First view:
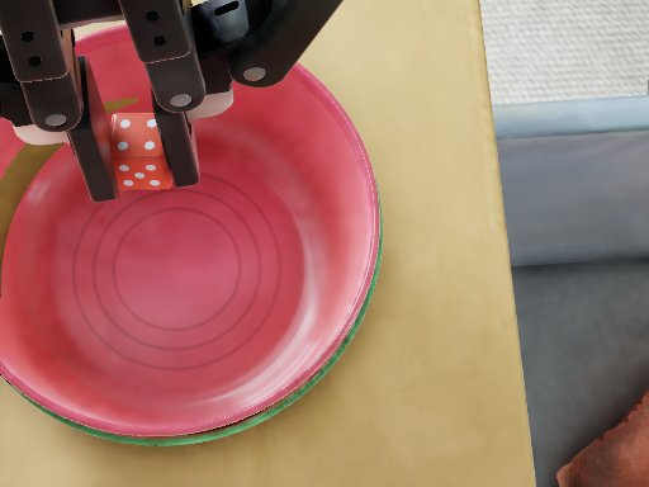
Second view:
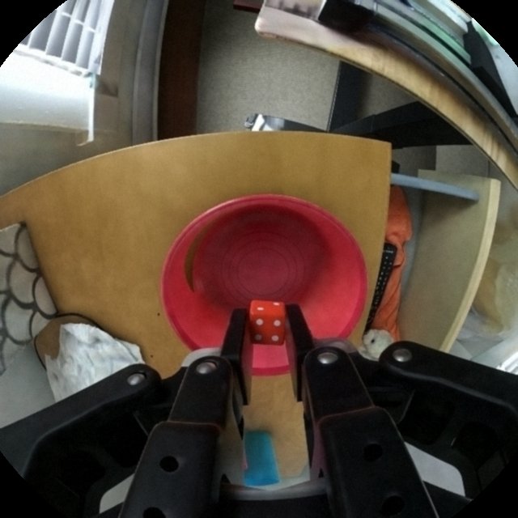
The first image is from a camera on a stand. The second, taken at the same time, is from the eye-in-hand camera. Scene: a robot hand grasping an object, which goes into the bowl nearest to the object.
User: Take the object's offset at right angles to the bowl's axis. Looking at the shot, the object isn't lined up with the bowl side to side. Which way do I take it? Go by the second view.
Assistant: Right
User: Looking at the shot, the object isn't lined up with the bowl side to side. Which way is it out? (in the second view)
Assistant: Left
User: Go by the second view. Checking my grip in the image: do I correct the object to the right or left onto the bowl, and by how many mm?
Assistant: Right, 0.7 mm
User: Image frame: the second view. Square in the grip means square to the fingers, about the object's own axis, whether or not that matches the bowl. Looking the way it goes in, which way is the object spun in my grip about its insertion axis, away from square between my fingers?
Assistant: Clockwise
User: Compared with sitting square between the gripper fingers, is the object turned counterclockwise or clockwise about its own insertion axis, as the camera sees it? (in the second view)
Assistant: Clockwise
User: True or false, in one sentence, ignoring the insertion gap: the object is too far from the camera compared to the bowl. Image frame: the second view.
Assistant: False, it is not too far from the camera.
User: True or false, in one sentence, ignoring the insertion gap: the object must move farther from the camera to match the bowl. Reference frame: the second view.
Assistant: True, it must move farther from the camera.
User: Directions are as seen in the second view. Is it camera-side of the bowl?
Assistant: Yes.
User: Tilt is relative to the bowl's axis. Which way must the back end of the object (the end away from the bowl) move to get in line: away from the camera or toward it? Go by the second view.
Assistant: Away from the camera
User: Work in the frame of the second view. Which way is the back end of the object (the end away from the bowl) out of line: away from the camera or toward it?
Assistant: Toward it
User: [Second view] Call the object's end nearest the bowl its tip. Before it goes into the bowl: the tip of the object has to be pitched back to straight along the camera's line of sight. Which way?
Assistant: Toward the lens
